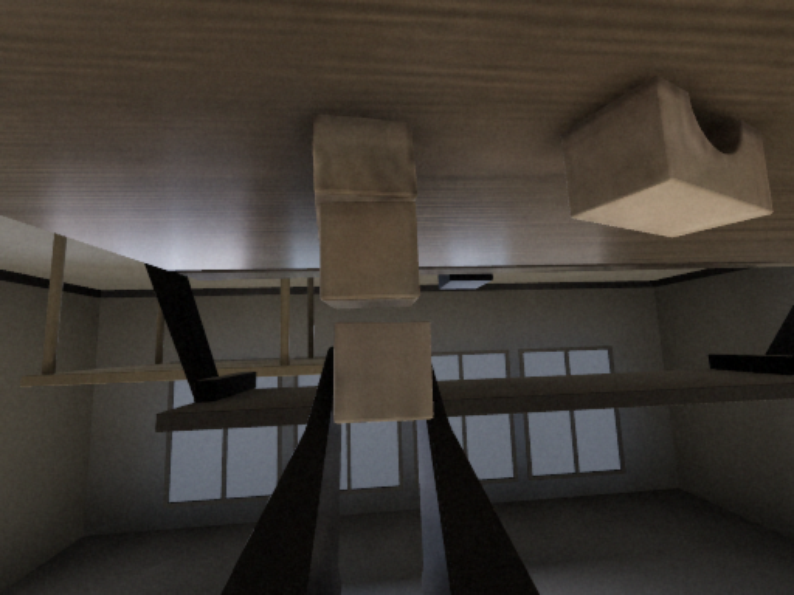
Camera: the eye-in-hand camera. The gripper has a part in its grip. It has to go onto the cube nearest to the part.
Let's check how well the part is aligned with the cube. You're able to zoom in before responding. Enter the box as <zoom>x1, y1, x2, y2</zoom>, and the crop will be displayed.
<zoom>290, 220, 480, 410</zoom>
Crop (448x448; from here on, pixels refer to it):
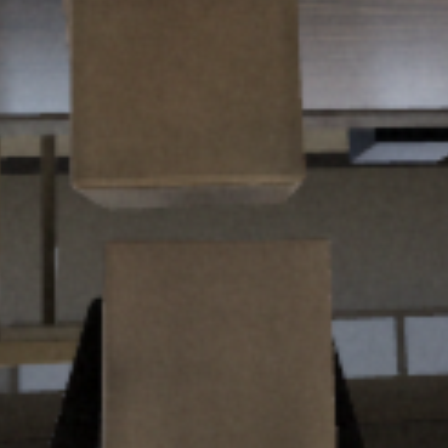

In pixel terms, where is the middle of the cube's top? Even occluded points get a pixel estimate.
(191, 198)

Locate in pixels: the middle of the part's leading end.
(208, 245)

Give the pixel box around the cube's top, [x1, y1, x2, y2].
[68, 182, 308, 211]

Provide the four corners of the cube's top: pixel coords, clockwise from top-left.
(68, 188), (308, 182), (286, 206), (98, 211)

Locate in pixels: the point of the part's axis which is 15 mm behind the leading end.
(209, 351)

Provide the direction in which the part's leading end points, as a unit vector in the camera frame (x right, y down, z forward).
[-0.01, -0.99, 0.13]

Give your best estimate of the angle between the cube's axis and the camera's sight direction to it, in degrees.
83.7 degrees

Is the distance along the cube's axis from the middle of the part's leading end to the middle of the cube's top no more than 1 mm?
no

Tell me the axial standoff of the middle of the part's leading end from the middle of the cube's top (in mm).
6.4 mm

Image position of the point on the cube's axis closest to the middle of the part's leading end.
(192, 244)

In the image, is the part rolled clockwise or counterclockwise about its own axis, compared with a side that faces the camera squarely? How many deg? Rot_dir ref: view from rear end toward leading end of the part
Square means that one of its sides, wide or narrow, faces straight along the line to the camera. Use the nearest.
clockwise, 5.0 degrees

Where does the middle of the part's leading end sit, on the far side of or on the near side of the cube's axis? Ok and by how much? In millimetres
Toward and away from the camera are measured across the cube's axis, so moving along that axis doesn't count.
Hard to tell from this view: probably between 10.0 mm to the near side and 10.0 mm to the far side. I'd look again from closer, or from another side.

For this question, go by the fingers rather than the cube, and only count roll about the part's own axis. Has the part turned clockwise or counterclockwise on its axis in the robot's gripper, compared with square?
clockwise
